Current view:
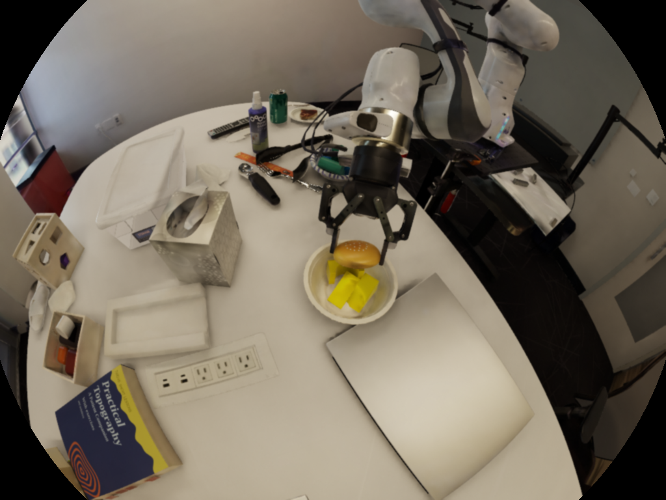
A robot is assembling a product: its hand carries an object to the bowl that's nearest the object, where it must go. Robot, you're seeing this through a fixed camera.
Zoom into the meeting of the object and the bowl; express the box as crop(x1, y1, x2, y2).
crop(270, 190, 450, 370)
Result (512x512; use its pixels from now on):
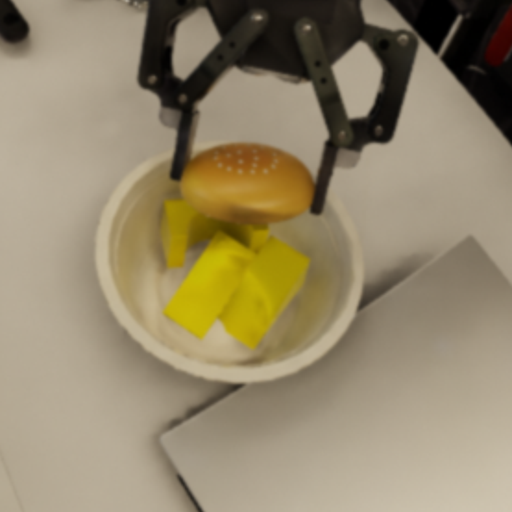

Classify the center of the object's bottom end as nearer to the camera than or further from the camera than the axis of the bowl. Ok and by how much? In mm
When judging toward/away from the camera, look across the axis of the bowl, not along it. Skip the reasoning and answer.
further, 21 mm

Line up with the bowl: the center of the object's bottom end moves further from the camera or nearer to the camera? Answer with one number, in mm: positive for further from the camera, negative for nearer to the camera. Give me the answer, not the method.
-21

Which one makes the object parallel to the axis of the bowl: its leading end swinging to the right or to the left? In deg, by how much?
left, 13°

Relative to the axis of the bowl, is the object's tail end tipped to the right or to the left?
left

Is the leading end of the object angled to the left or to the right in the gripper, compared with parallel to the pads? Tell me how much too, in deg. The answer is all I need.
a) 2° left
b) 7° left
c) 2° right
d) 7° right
d

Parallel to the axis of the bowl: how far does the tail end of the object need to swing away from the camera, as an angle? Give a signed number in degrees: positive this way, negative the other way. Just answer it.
-25

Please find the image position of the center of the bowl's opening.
(233, 249)

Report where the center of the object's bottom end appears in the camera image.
(247, 191)

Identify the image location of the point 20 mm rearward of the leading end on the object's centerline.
(249, 158)

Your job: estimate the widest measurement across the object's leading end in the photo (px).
133 px

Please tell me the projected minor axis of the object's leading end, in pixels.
64 px

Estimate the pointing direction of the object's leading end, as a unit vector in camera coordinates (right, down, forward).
[-0.02, 0.89, 0.45]

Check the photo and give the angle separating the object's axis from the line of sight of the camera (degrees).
62°

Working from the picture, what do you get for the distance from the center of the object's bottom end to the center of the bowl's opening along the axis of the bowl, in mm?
27 mm

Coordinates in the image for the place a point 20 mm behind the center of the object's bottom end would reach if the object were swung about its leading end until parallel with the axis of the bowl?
(254, 170)

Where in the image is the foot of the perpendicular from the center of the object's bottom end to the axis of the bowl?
(241, 224)

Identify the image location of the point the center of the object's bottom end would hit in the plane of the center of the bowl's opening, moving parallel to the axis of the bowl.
(238, 217)
